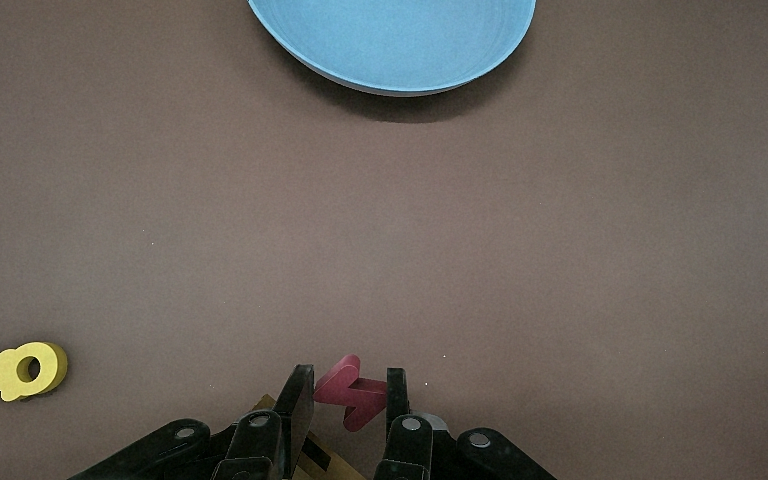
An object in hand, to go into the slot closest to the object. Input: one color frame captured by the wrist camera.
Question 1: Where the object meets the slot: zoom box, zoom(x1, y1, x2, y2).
zoom(220, 290, 410, 480)
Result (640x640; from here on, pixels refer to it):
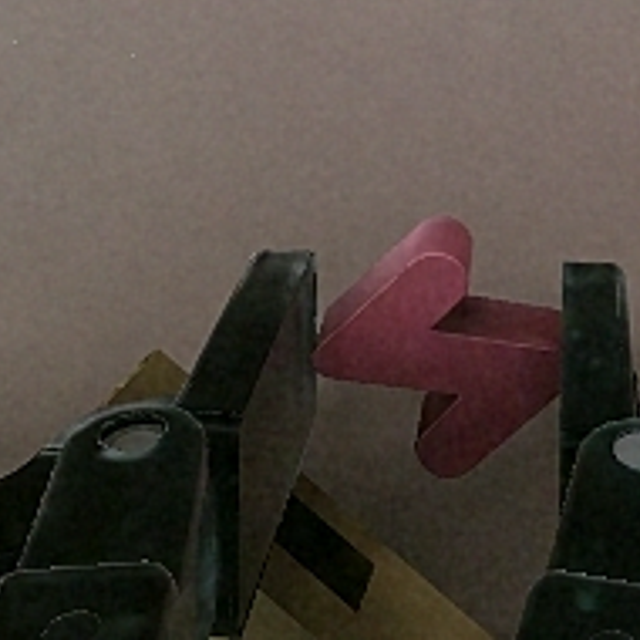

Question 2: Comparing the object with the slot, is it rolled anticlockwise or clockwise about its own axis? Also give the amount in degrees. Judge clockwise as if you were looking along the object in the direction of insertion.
12° anticlockwise

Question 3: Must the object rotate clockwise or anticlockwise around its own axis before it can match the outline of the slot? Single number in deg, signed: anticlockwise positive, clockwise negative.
-12

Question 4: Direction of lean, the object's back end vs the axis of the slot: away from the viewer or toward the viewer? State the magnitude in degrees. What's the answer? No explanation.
5° toward

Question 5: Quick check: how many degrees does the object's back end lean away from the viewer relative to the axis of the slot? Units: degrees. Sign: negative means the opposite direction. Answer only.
-5

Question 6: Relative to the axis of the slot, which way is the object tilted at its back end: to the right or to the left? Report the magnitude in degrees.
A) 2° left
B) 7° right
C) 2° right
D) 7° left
B

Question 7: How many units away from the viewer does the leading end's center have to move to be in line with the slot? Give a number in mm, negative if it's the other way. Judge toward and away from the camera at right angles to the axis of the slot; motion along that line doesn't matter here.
-7.6
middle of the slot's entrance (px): [283, 516]
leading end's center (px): [379, 404]
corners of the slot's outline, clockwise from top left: [214, 425], [375, 565], [357, 613], [186, 464]
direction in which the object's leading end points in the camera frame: [-0.70, 0.69, 0.18]
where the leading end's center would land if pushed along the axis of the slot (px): [308, 489]
